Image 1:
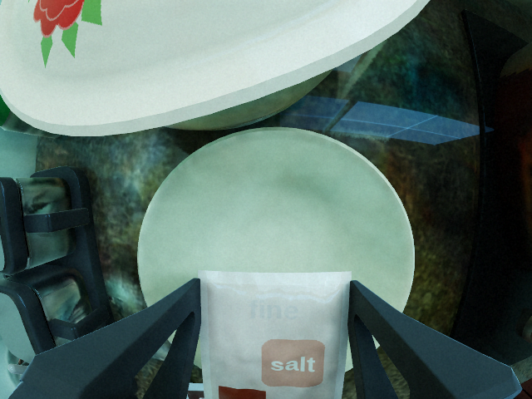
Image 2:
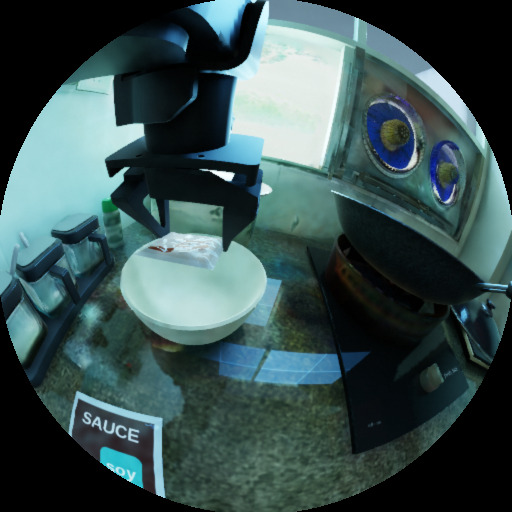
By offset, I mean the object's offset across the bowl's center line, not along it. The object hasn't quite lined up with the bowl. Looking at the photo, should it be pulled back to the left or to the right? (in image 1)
It should be pulled back to the left.
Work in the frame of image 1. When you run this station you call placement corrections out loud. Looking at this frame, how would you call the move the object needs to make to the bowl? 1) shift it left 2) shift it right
1
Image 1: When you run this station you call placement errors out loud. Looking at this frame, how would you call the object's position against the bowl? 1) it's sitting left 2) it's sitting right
2
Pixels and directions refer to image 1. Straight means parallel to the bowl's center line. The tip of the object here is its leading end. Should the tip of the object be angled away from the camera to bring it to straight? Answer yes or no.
no
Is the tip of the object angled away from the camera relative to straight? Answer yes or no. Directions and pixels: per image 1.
yes
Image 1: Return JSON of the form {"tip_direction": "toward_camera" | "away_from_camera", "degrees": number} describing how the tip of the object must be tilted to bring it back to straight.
{"tip_direction": "toward_camera", "degrees": 11}
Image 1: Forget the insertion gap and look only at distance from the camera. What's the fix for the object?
Move it toward the camera.
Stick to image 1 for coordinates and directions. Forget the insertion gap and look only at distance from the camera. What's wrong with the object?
Too far from the camera.
